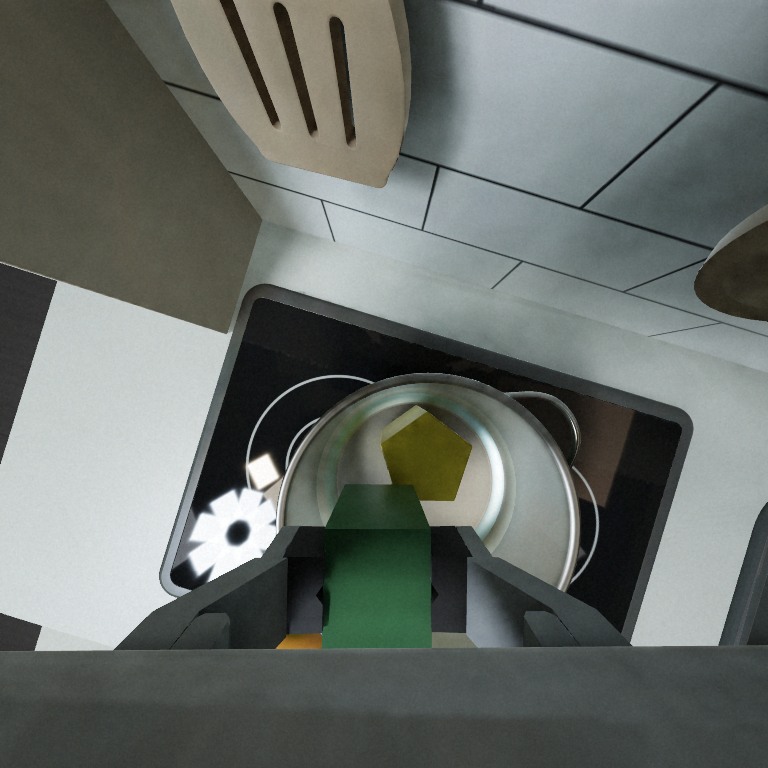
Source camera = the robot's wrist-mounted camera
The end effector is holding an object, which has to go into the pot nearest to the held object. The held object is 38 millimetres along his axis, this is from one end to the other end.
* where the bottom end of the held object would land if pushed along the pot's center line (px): (378, 529)
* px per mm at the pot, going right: 2.5
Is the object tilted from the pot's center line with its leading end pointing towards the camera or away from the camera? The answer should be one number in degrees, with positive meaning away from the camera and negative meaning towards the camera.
4
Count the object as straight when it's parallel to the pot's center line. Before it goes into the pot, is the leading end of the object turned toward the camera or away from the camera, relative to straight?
away
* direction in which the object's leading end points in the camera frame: [-0.01, 0.08, 1.00]
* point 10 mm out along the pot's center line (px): (433, 540)
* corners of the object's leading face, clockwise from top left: (345, 484), (413, 484), (413, 586), (343, 586)
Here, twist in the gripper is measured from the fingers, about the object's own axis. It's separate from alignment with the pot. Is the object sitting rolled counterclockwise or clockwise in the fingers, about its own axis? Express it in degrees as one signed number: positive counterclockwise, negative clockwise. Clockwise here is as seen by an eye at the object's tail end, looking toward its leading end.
0
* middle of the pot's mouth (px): (428, 526)
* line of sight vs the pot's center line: 29 deg
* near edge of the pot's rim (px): (408, 381)
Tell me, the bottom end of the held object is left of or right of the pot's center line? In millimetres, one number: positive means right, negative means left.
-19.4
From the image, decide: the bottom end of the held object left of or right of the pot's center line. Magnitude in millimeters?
left, 19.4 mm
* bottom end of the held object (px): (378, 534)
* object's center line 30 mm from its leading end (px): (377, 588)
